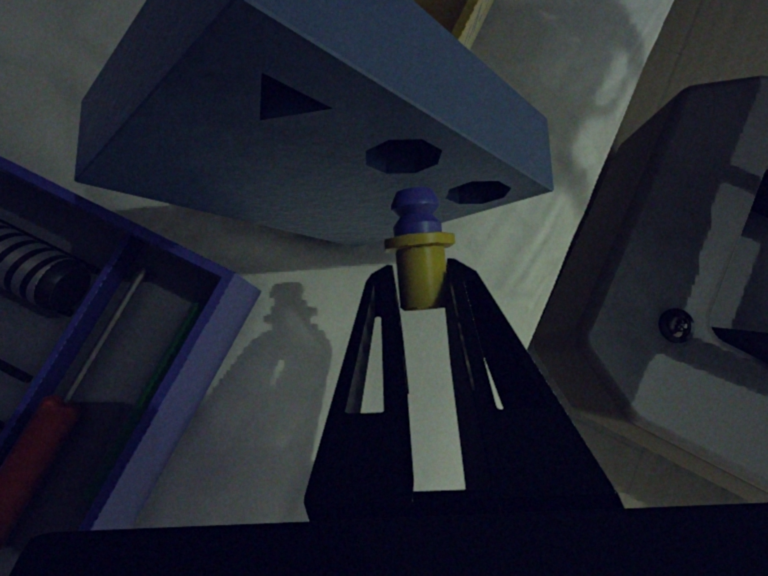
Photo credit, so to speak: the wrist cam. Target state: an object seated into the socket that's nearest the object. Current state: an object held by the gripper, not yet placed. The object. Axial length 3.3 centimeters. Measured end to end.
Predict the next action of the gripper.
Tilt the object's rear end 3° left and 8° to the near side, pivoting on its leading end. Shift the object 2.7 mm left and 6.4 mm to the near side. Then push it straight in.
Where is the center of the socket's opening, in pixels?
(402, 157)
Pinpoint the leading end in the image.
(414, 191)
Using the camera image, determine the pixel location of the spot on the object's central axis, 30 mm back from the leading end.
(423, 298)
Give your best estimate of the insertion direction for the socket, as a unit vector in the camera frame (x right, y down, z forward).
[-0.03, -0.99, 0.17]
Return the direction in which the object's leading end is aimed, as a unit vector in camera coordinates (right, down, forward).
[-0.09, -1.00, 0.03]
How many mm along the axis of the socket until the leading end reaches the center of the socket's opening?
7.2 mm
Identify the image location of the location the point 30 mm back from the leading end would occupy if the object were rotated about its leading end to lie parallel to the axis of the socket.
(418, 297)
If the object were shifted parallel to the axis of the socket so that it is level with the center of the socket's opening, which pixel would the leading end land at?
(413, 167)
